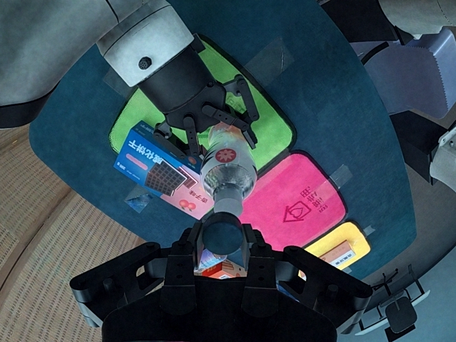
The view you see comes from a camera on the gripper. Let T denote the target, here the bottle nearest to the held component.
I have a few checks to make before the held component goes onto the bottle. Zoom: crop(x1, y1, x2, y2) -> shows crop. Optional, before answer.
crop(170, 160, 270, 260)
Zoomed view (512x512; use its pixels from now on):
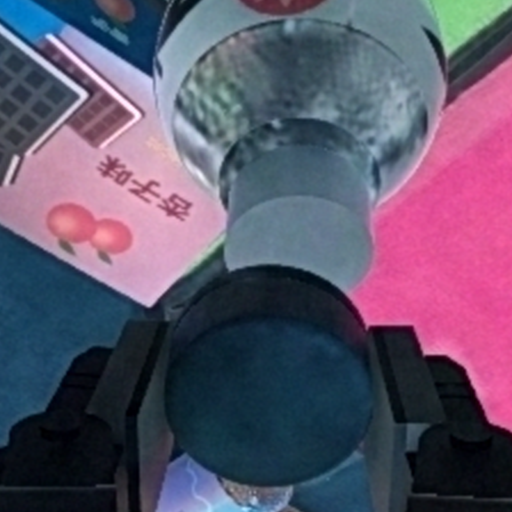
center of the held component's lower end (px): [270, 351]
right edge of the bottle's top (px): [375, 255]
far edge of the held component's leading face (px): [269, 431]
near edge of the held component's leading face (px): [271, 262]
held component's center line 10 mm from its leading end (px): [269, 383]
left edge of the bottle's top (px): [223, 252]
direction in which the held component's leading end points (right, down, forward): [-0.01, -0.24, 0.97]
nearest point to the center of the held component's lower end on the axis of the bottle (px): [298, 354]
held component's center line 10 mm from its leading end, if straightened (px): [268, 397]
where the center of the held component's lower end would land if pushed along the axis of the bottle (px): [273, 251]
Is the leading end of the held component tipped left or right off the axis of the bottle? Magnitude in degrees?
0 degrees
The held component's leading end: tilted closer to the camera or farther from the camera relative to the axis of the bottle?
farther
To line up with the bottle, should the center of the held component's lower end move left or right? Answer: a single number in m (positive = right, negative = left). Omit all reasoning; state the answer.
0.0045
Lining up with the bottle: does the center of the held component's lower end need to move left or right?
right
